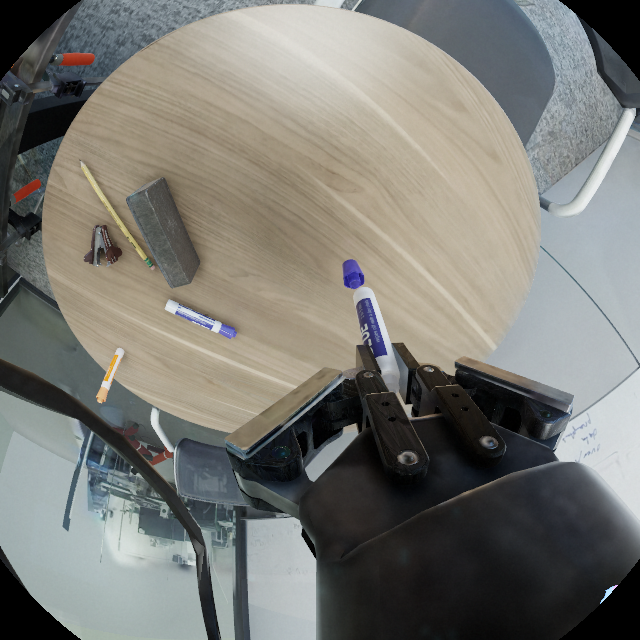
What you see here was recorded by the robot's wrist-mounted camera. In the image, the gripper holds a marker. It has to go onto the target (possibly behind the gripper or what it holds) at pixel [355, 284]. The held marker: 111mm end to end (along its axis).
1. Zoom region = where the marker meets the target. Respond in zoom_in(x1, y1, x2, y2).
zoom_in(310, 240, 410, 340)
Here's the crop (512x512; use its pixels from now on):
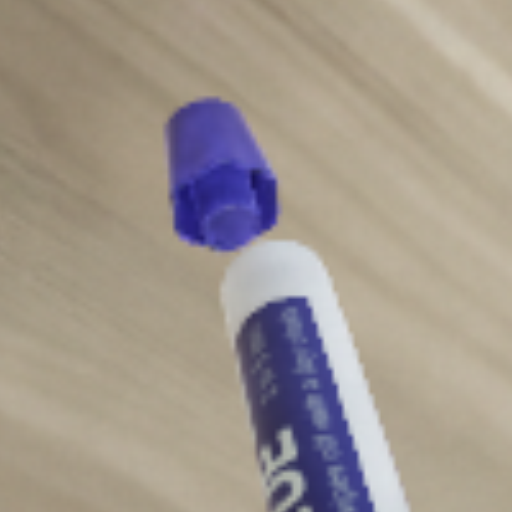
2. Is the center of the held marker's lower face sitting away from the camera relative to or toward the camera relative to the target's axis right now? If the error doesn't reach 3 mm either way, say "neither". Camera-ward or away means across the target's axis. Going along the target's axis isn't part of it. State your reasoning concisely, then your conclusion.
Leading end at [274, 286], target at [231, 228]
Gap along the axis ≈ 14.6 mm
Pushed straight on, it lands at [258, 230]
Its miss has a component of 9.7 px away from the camera
Scale that way ≈ 4.7 px/mm
Offset = 9.7 / 4.7 = 2.1 mm
Answer: neither
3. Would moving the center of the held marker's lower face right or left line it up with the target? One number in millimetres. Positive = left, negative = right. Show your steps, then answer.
Leading end at [274, 286], target at [231, 228]
Gap along the axis ≈ 14.6 mm
Pushed straight on, it lands at [258, 230]
Its miss has a component of 25.0 px right
Scale that way ≈ 6.0 px/mm
Offset = 25.0 / 6.0 = 4.2 mm
Answer: +4.2
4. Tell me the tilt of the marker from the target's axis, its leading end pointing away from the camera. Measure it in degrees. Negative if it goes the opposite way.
+9
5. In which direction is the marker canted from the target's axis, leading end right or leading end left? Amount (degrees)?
0°
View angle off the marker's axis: 32°
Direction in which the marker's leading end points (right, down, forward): [-0.01, -0.58, 0.81]
